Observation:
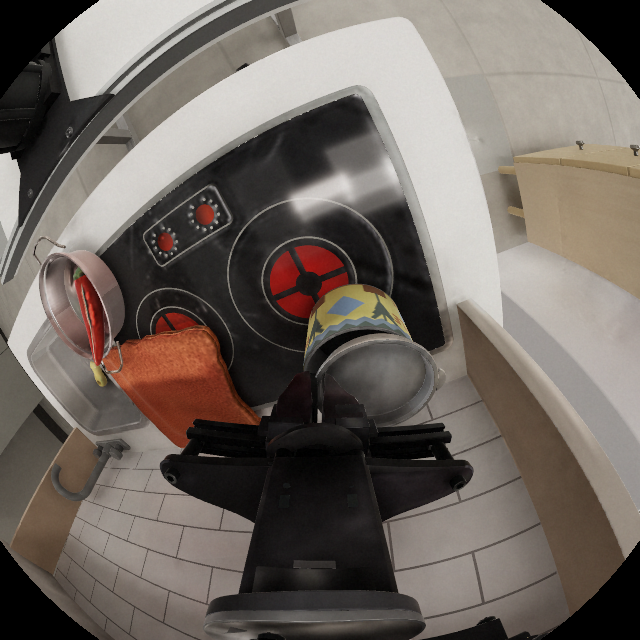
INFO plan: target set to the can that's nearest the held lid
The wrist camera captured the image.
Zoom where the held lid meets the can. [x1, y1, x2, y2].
[310, 250, 510, 450]
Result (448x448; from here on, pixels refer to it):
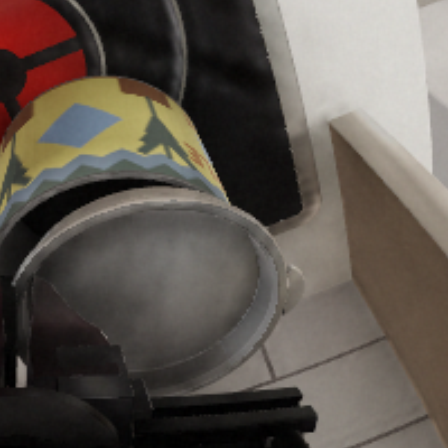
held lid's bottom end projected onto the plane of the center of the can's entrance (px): (144, 287)
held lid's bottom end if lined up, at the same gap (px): (117, 287)
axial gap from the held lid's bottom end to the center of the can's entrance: 0.6 mm
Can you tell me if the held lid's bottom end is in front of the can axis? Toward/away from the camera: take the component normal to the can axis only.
no
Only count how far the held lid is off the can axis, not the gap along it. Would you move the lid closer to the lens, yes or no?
Yes
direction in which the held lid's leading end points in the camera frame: [0.01, -0.50, 0.87]
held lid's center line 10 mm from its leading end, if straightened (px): (150, 319)
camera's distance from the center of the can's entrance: 14.2 cm
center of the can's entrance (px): (117, 285)
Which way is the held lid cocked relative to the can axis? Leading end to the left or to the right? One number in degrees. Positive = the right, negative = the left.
-1
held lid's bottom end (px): (144, 289)
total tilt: 1 degree
